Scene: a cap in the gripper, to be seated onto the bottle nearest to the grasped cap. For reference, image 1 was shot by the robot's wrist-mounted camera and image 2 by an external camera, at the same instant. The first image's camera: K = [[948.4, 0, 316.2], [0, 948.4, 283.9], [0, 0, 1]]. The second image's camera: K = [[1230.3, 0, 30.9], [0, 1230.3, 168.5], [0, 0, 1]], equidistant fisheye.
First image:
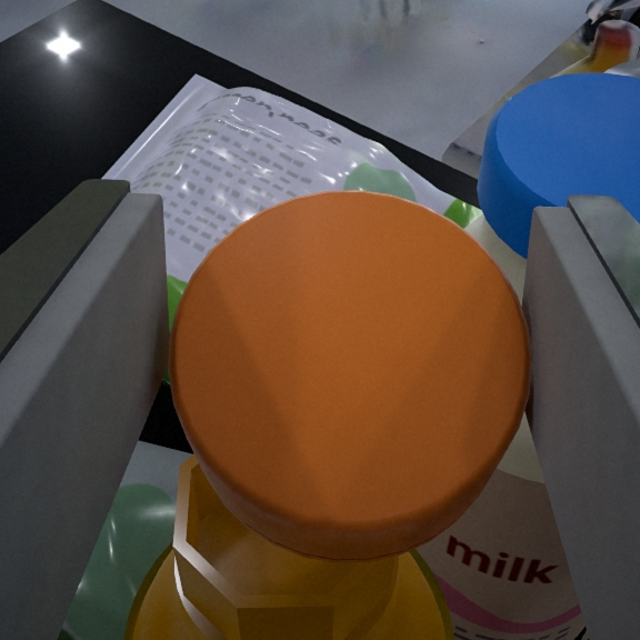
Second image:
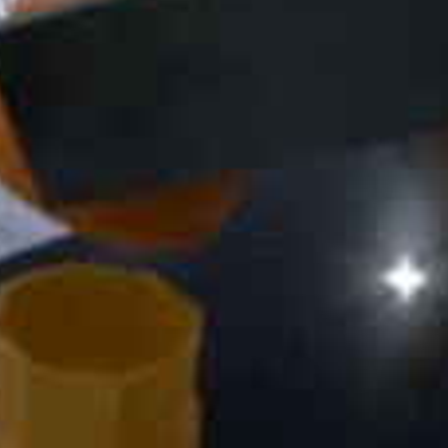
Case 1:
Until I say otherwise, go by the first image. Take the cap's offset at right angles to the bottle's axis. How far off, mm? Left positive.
-7 mm
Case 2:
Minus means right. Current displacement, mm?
-7 mm
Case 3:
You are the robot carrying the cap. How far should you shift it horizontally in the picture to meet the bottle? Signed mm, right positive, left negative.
-7 mm
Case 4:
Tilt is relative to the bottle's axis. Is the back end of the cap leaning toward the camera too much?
Yes
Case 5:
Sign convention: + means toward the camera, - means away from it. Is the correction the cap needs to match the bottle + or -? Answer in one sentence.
The correction is +.
